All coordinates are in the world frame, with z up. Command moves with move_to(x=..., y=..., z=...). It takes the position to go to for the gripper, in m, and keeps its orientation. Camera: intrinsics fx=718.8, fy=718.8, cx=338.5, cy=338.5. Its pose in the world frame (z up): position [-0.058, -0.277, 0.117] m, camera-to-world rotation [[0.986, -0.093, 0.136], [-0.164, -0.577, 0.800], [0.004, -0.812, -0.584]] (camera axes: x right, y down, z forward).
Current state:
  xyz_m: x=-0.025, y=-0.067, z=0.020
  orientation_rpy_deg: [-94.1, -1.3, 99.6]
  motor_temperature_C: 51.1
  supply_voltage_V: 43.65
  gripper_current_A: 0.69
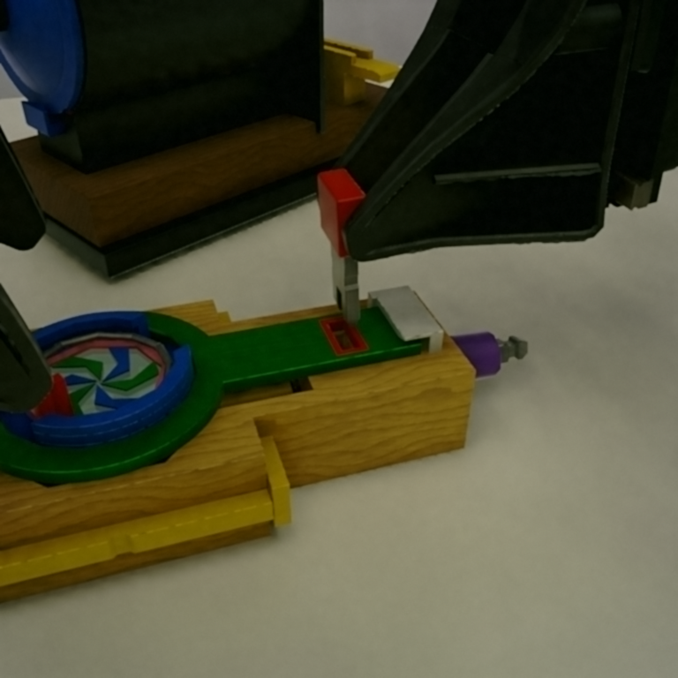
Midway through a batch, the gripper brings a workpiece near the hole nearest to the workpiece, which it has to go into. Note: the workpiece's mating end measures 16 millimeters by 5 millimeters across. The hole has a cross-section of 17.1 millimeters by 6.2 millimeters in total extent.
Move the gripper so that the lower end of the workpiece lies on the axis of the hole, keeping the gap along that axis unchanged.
move_to(x=-0.027, y=-0.069, z=0.020)
